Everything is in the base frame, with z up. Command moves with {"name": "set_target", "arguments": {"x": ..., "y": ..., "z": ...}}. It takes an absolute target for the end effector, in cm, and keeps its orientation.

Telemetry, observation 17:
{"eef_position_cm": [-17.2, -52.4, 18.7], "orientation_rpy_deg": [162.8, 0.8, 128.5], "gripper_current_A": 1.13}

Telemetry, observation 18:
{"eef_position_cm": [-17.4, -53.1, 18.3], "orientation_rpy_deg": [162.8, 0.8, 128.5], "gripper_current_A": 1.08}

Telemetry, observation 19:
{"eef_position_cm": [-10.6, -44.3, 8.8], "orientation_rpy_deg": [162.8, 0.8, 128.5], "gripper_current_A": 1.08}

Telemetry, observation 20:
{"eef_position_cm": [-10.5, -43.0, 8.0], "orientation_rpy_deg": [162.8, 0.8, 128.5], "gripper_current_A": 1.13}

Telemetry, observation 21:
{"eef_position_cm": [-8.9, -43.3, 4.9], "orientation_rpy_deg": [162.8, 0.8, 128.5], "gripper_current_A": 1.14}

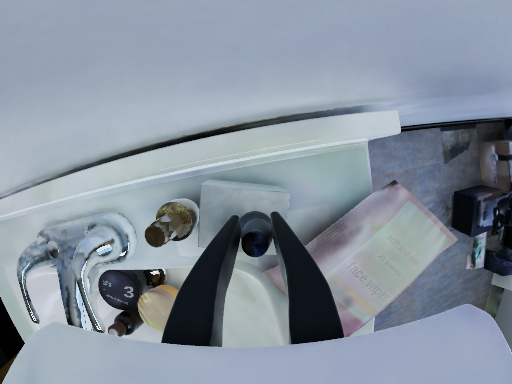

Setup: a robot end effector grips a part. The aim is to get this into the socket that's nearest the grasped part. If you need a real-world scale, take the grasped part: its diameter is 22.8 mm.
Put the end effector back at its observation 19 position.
{"name": "set_target", "arguments": {"x": -10.6, "y": -44.3, "z": 8.8}}
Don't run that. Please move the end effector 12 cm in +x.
{"name": "set_target", "arguments": {"x": 3.1, "y": -43.3, "z": 4.9}}
